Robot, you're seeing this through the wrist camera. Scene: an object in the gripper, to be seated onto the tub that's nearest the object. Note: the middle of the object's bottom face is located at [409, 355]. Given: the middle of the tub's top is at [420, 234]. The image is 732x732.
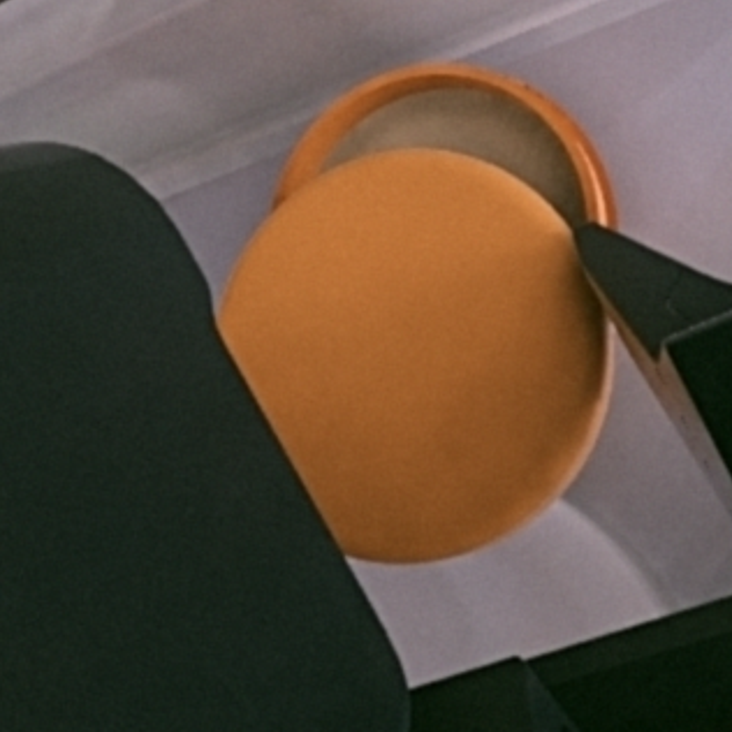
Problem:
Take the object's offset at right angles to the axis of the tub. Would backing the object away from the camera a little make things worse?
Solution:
No

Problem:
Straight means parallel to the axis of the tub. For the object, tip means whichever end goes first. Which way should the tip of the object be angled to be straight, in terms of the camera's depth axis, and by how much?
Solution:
Away from the camera, 3.3°

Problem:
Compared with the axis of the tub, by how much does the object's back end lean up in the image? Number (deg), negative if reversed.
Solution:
6.2

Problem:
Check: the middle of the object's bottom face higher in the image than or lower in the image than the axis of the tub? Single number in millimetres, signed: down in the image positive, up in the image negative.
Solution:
23
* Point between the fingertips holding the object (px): [389, 345]
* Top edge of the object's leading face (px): [461, 168]
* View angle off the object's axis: 22.1°
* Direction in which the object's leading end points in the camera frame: [0.43, 0.19, 0.88]
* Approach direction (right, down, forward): [0.41, 0.07, 0.91]
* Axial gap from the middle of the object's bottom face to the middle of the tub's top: 7 mm
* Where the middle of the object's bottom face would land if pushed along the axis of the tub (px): [421, 356]
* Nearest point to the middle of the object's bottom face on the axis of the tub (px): [408, 229]
